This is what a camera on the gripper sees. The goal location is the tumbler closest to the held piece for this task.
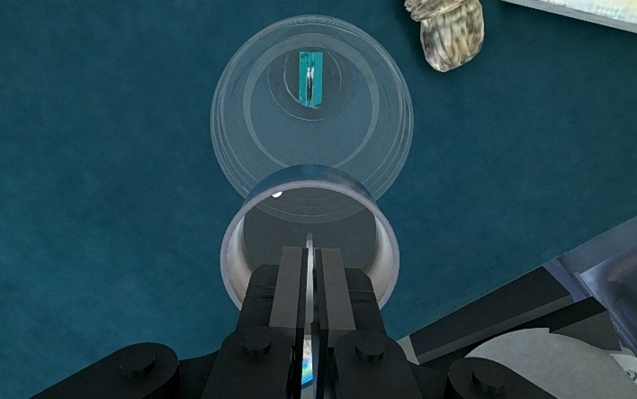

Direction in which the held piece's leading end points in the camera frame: [0.01, -0.37, 0.93]
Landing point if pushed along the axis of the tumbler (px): [309, 232]
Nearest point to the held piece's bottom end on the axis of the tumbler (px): [311, 132]
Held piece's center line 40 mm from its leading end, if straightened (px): [309, 303]
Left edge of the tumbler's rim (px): [221, 131]
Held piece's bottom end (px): [309, 234]

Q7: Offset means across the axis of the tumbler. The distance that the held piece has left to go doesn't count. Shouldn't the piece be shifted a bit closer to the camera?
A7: Yes

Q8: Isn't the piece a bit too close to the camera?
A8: No
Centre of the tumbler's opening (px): [311, 131]
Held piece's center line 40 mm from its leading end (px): [309, 303]

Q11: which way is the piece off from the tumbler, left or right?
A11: left
